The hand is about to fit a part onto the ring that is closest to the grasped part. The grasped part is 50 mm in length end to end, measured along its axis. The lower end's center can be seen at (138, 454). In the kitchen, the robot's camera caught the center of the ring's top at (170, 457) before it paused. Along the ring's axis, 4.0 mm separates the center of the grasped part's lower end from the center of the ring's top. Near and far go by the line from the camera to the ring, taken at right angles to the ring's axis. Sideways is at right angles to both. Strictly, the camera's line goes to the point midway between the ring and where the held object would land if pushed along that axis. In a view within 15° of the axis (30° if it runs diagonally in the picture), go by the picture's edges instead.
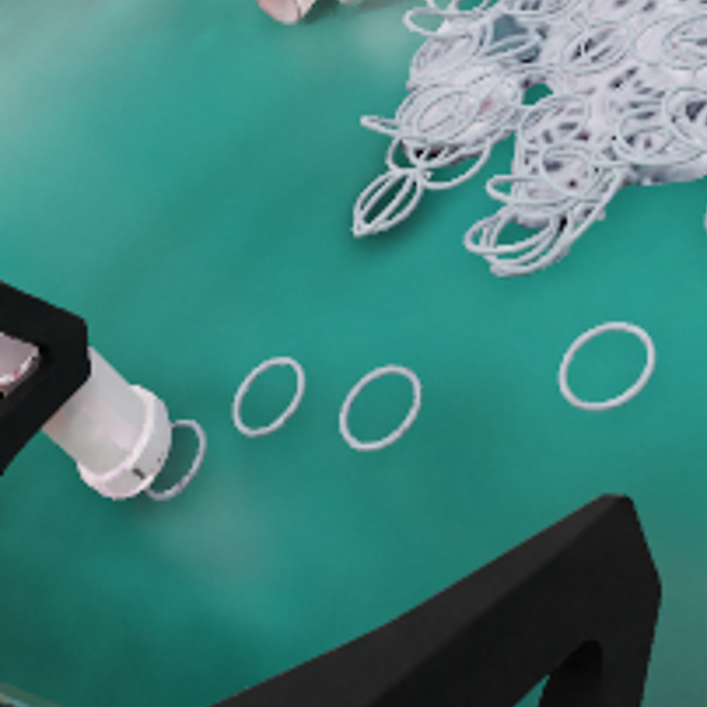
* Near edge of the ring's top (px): (191, 475)
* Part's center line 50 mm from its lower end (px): (18, 341)
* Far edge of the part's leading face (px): (118, 436)
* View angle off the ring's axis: 54°
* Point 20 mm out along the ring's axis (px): (125, 414)
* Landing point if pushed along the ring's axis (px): (146, 462)
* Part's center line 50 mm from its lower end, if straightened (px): (20, 340)
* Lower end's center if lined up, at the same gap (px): (161, 449)
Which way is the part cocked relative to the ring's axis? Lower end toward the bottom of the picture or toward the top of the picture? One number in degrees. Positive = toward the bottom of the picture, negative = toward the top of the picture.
-1
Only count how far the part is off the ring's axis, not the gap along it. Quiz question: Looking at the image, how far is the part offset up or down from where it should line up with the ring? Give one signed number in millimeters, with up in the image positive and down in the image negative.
-5.6 mm
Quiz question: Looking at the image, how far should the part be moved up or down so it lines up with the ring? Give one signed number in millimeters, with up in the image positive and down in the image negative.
+5.6 mm
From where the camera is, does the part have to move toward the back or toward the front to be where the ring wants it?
front
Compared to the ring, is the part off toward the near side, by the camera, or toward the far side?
Toward the far side, 7.6 mm.
